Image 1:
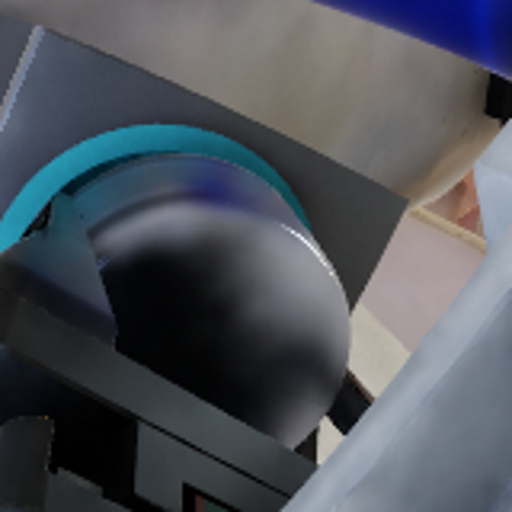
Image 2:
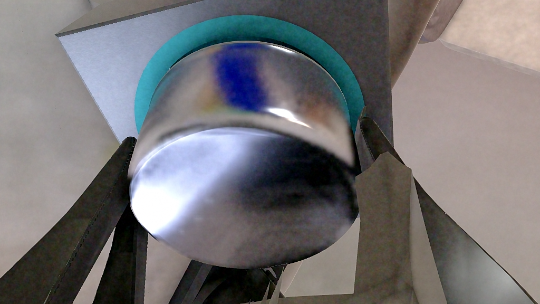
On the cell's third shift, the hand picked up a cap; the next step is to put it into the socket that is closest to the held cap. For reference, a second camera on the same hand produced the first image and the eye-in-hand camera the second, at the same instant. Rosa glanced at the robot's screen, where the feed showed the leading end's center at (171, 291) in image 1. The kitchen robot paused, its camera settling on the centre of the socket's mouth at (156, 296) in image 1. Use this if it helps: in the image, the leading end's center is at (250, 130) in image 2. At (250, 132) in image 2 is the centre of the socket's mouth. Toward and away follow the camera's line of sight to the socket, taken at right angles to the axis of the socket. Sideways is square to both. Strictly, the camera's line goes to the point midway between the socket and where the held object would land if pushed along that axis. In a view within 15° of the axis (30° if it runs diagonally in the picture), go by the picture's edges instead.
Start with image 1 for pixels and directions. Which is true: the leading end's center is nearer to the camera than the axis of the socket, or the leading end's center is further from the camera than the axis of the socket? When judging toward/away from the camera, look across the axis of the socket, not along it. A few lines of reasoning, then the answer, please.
Image 1: leading end at (171, 291), socket at (156, 296)
Image 2: leading end at (250, 130), socket at (250, 132)
Let g be the gap along the axis, d the offset away from image 1's camera, and s the offset to the right in image 1
s ≈ 3.8 mm
In image 1 it looks 0.8 mm out along the axis: 0.38 g + 0.92 d - 0.02 s = 0.8
In image 2 it looks -0.5 mm out along the axis: 0.56 g + 0.22 d - 0.8 s = -0.5
Solving: g = 5.0 mm, d = -1.1 mm
Final answer: Nearer

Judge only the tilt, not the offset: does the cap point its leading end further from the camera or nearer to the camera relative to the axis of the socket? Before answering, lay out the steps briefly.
If it were straight, the cap would be seen about 23° from end-on
It's seen about 27° from end-on
Its back end leans 27 - 23 = 4° further from the camera, so its leading end points nearer to the camera
Final answer: Nearer

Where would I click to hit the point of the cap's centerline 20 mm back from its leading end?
(186, 330)

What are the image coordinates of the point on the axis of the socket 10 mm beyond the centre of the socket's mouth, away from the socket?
(164, 310)

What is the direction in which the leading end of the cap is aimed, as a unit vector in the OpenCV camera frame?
[-0.07, -0.48, 0.87]

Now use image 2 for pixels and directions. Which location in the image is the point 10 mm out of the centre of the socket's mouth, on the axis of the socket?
(248, 147)

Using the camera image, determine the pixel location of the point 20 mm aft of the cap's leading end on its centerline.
(248, 170)

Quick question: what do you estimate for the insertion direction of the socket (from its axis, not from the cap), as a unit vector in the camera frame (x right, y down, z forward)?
[0.02, -0.60, 0.80]

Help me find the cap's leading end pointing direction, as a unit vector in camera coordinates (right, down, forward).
[-0.01, -0.68, 0.74]

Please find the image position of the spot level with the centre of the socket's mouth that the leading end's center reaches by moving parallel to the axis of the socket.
(251, 123)

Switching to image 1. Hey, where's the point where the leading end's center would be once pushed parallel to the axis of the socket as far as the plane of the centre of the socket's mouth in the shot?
(167, 285)
